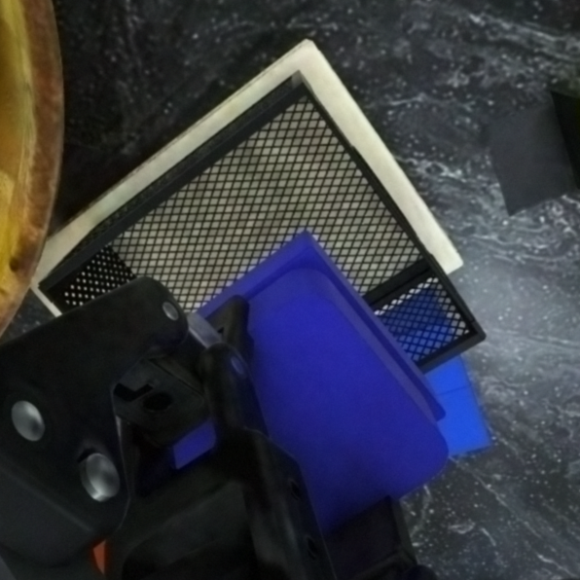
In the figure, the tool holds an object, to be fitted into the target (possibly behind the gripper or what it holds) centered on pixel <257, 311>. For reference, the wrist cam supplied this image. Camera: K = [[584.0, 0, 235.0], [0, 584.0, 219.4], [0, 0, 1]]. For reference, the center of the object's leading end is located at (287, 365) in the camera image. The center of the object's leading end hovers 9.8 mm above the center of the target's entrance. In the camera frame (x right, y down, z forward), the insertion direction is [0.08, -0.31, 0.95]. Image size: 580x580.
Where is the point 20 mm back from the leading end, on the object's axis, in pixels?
(289, 399)
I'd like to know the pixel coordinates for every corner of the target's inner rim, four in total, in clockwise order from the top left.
(45, 290), (305, 93), (478, 332), (219, 482)
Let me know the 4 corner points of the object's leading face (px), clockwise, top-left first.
(145, 348), (306, 227), (430, 383), (269, 488)
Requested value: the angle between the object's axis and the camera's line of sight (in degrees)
27.7
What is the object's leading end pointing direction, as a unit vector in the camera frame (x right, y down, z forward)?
[0.05, -0.23, 0.97]
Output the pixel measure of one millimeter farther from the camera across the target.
2.8
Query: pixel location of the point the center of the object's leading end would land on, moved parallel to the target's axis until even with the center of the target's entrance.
(287, 349)
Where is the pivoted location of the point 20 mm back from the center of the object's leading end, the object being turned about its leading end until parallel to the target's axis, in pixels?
(287, 404)
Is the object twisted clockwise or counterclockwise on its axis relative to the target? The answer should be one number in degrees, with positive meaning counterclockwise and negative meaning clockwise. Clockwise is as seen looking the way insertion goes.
1.4
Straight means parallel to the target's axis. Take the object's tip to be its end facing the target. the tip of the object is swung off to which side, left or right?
left
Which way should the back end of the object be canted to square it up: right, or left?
It should be canted left.
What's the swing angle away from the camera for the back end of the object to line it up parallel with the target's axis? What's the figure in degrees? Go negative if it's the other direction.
4.3
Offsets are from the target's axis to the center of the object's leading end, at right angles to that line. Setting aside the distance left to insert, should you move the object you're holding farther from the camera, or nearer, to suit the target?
Nearer
